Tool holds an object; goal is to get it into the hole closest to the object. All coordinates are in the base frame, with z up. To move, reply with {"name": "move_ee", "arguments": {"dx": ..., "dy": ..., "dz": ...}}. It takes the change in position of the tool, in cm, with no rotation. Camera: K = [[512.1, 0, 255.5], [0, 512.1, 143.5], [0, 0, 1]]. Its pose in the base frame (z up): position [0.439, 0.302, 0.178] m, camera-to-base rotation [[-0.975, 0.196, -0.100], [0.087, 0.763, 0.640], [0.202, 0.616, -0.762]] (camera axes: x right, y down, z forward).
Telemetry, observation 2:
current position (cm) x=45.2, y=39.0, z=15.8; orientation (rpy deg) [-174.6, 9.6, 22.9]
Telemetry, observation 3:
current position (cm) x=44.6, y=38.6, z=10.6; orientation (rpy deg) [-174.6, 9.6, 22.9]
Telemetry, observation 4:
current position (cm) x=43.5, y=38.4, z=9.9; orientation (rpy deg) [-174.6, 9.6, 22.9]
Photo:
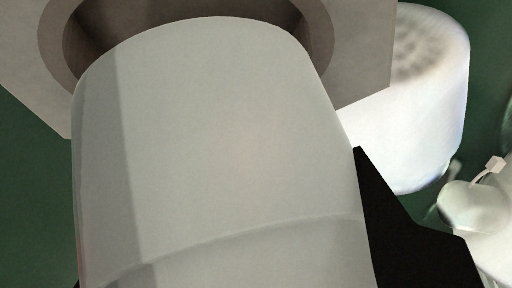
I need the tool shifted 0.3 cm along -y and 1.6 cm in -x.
{"name": "move_ee", "arguments": {"dx": -1.6, "dy": -0.3, "dz": 0.0}}
